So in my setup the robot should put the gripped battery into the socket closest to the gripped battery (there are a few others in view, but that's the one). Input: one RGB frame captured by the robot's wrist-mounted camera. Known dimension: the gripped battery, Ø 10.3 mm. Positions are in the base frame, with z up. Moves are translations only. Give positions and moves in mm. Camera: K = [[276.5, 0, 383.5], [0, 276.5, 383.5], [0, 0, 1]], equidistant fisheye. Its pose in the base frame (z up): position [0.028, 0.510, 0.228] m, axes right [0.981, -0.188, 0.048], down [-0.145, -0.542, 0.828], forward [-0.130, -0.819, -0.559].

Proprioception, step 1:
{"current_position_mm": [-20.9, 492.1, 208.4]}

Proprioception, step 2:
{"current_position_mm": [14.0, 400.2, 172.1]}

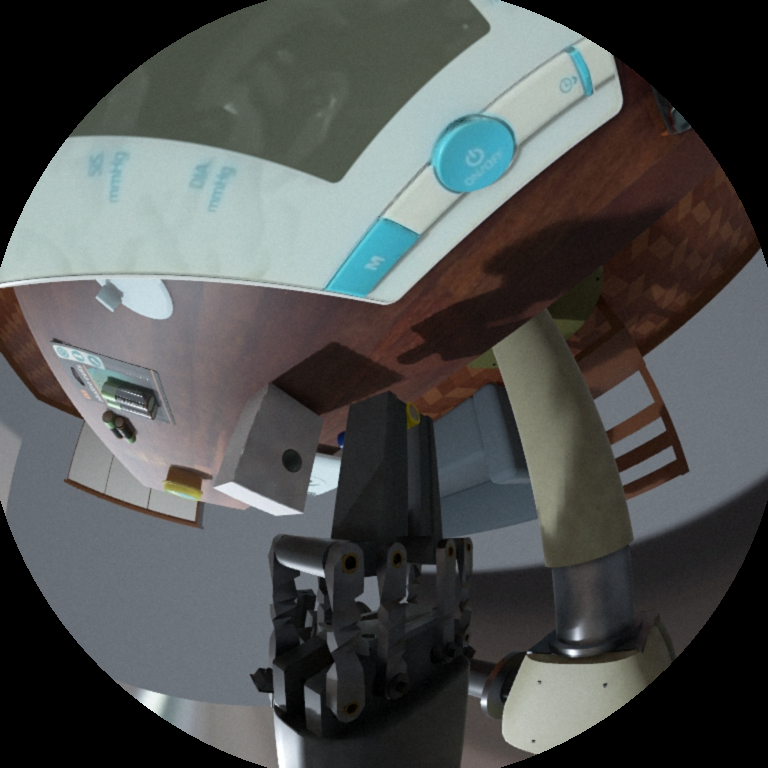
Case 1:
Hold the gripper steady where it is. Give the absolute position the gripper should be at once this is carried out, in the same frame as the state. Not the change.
[14.0, 400.2, 172.1]
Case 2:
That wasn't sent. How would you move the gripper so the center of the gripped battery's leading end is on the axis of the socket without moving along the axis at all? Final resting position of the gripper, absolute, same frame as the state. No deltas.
[11.0, 405.8, 176.0]
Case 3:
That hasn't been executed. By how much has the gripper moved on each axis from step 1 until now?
[34.9, -91.9, -36.3]
